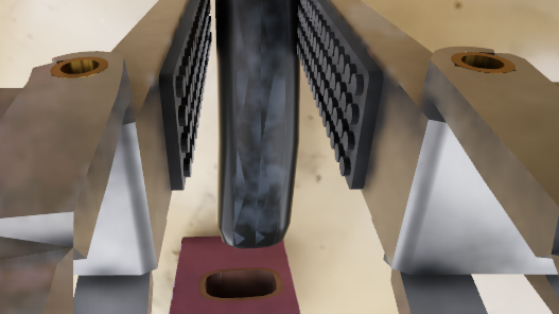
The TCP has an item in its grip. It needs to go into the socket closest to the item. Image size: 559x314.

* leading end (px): (252, 241)
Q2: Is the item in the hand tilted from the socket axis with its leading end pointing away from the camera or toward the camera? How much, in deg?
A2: 5° away
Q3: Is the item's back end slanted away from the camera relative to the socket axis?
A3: no
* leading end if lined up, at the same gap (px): (239, 236)
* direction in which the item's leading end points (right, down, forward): [0.01, 0.93, 0.38]
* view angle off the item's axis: 52°
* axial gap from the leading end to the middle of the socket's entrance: 20.7 mm
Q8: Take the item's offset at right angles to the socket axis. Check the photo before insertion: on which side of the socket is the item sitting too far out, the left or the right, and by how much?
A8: The right, 4.7 mm
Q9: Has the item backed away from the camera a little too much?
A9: No
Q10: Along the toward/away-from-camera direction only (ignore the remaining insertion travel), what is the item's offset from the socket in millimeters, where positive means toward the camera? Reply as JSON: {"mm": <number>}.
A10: {"mm": 3.3}
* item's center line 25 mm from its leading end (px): (253, 180)
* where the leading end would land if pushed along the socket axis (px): (253, 289)
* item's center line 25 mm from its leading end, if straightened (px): (252, 177)
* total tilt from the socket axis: 5°
